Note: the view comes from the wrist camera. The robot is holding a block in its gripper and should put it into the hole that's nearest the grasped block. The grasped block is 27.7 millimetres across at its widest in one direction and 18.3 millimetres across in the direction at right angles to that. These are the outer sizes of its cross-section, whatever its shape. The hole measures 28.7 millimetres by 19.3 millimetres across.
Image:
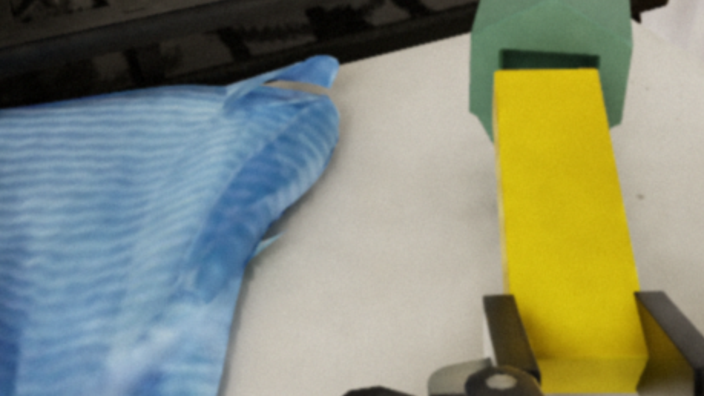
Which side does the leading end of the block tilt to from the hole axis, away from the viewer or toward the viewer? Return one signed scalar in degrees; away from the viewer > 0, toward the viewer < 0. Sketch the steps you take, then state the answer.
If it were straight, the block would be seen about 31° from end-on
It's seen about 46° from end-on
Its tail end leans 46 - 31 = 15° away from the viewer, so its leading end points toward the viewer
So: -15
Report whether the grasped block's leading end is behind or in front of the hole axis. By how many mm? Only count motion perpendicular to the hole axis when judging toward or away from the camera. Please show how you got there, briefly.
Leading end at (543, 91), hole at (547, 81)
Gap along the axis ≈ 12.3 mm
Pushed straight in, it lands at (545, 70)
Its miss has a component of 10.7 px toward the viewer
Scale that way ≈ 3.01 px/mm
Offset = 10.7 / 3.01 = 3.6 mm
So: In front, 3.6 mm
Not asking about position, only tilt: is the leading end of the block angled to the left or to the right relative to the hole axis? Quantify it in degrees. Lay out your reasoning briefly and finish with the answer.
Leading end at (543, 91)
50 mm back along its center line: (562, 243)
If it were straight, that would be at (531, 204)
The difference has a component of 35.8 px to the right
At about 4.4 px/mm, that's 35.8 / 4.4 = 8.1 mm
Its tail end leans asin(8.1 / 50) = 9° that way, so its leading end points to the left
So: Left, 9 degrees
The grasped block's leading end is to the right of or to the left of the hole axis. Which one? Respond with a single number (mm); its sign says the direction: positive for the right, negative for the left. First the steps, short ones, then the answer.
Leading end at (543, 91), hole at (547, 81)
Gap along the axis ≈ 12.3 mm
Pushed straight in, it lands at (545, 70)
Its miss has a component of 2.7 px to the left
Scale that way ≈ 3.47 px/mm
Offset = 2.7 / 3.47 = 0.8 mm
So: -0.8
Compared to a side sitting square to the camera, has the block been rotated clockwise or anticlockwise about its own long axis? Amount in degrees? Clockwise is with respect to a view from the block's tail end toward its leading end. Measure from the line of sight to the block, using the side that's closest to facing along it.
Clockwise, 10 degrees
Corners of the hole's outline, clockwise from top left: (499, 48), (600, 55), (593, 113), (496, 105)
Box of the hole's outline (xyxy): [496, 48, 600, 113]
